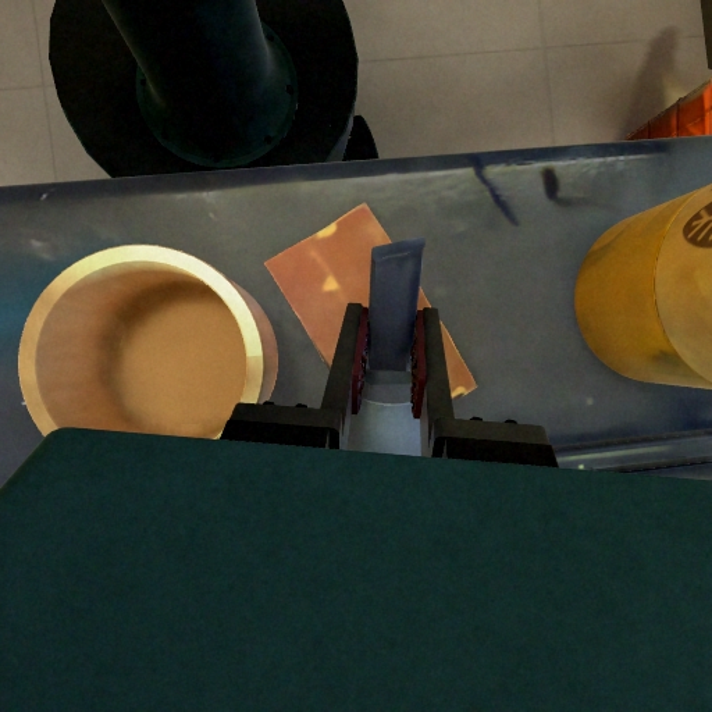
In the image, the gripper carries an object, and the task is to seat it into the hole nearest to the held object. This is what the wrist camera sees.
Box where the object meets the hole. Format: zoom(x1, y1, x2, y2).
zoom(290, 220, 530, 460)
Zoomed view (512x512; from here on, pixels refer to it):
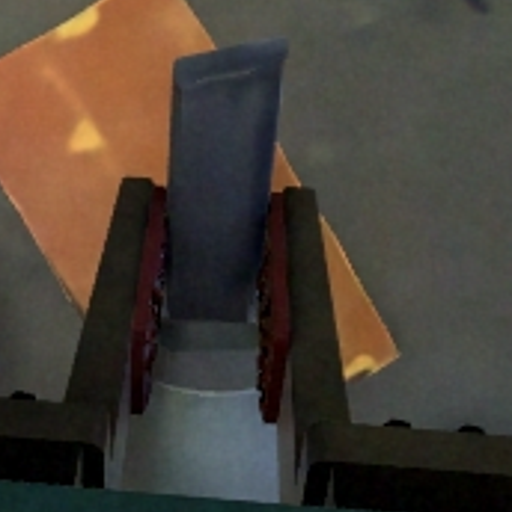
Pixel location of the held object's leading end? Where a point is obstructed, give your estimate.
(208,313)
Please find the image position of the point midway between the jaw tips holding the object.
(214,228)
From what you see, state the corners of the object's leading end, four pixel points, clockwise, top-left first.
(163,295), (254,302), (254,331), (160,324)
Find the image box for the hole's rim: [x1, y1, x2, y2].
[157, 323, 264, 351]
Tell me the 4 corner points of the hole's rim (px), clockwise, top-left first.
(157,323), (255,323), (264,350), (161,351)
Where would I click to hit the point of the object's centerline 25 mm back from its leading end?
(217,196)
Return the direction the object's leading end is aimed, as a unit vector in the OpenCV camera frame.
[-0.02, 0.78, 0.62]
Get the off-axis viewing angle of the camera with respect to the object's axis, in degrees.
50
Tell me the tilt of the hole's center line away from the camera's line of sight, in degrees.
59
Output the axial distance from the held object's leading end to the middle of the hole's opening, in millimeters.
3.1
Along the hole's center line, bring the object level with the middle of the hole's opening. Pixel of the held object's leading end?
(207,327)
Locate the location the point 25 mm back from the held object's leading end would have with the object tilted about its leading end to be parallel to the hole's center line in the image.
(216,184)
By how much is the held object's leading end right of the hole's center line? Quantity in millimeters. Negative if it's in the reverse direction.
-0.6
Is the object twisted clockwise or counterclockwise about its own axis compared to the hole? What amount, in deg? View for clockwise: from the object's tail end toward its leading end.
8° clockwise
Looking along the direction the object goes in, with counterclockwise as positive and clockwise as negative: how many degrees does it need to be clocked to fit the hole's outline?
8°
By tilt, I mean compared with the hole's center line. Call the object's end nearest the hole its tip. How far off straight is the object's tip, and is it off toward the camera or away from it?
10°, away from the camera
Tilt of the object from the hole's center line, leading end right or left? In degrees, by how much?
1° left
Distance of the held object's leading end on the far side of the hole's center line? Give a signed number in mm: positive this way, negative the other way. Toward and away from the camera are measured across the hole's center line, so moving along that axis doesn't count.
3.1
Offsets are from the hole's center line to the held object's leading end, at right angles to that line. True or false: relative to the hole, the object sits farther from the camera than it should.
True
